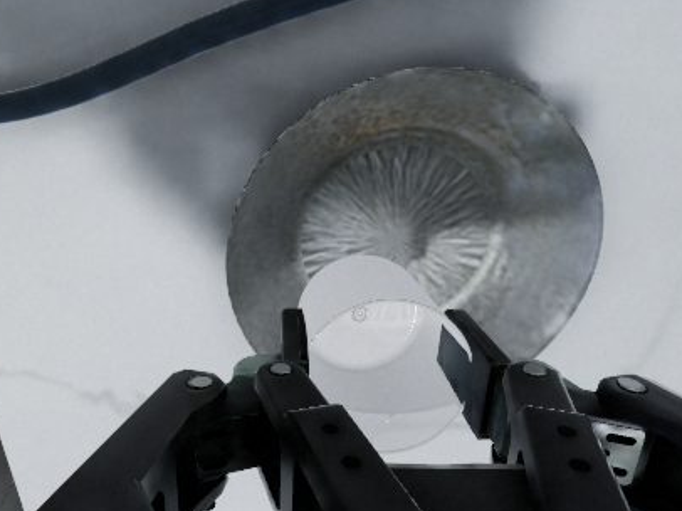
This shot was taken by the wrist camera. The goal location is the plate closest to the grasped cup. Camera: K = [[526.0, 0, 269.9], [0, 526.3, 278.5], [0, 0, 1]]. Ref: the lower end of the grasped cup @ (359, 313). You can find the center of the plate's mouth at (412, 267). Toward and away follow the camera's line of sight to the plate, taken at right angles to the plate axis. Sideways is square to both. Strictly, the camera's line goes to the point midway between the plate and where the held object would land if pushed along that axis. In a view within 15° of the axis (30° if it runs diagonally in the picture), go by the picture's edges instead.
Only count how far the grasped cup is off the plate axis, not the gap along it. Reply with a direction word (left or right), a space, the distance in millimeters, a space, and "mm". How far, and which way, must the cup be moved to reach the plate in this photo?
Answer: right 23.9 mm

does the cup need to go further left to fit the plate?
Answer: no

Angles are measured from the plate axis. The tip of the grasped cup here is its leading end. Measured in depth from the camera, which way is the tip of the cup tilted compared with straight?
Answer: Away from the camera

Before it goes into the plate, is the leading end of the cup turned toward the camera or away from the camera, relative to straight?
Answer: away

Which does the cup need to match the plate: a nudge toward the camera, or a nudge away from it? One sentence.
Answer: It needs a nudge toward the camera.

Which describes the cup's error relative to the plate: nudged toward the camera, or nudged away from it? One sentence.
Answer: It's nudged away from the camera.

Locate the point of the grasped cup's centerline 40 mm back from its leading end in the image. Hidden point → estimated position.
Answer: (380, 366)

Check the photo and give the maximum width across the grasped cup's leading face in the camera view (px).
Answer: 124 px

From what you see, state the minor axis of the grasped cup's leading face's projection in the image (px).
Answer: 112 px

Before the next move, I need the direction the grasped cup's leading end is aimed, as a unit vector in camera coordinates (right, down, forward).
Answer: [0.01, -0.31, 0.95]

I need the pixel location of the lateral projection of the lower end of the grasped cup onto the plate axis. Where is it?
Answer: (417, 274)

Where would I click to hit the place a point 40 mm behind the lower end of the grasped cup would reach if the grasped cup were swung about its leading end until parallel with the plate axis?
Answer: (385, 382)

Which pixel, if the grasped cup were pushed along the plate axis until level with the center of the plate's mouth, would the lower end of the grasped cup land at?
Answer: (356, 306)
